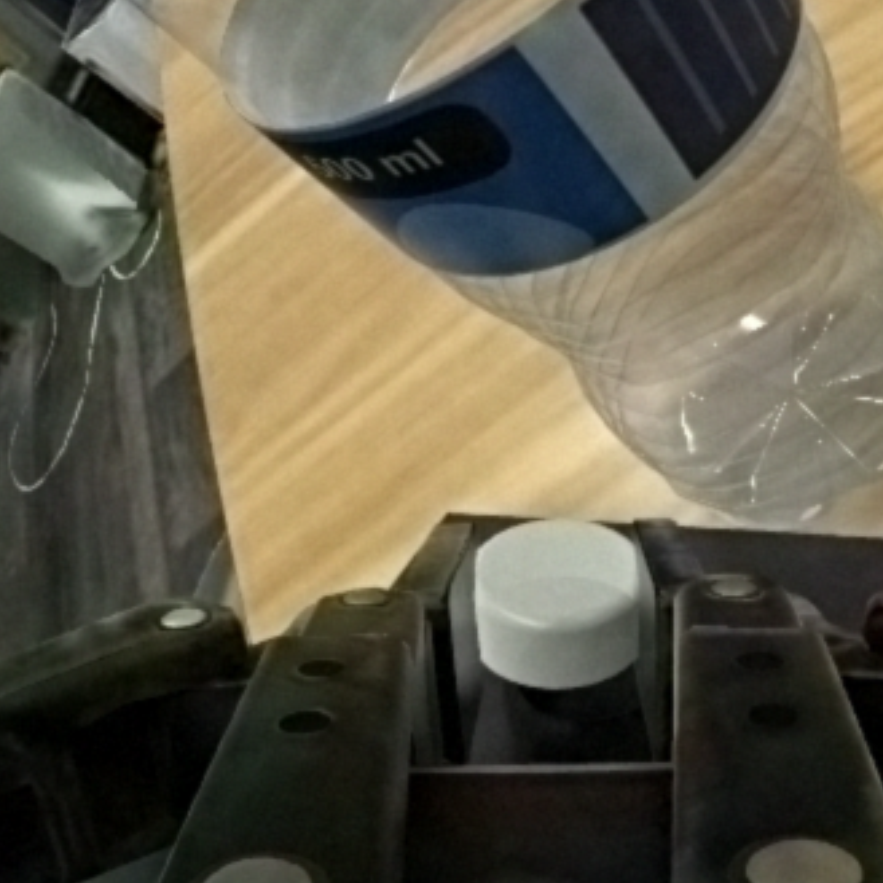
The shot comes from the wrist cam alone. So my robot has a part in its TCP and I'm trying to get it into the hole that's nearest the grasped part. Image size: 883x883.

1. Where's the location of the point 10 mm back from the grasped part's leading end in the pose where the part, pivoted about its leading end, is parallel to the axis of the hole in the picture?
[544, 574]
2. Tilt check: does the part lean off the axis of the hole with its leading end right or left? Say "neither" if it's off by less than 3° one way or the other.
left
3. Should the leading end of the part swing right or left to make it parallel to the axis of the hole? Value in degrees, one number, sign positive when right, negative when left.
10
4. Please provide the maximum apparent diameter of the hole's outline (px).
166
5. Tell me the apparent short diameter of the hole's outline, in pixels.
110
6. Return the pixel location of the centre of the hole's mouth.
[597, 660]
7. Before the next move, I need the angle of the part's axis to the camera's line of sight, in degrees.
50
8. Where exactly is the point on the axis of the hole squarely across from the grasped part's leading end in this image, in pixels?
[580, 590]
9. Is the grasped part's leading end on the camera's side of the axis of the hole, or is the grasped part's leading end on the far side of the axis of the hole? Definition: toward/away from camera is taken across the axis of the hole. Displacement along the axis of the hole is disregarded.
camera's side
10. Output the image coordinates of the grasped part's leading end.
[559, 628]
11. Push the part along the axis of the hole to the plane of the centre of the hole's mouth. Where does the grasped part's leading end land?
[578, 699]
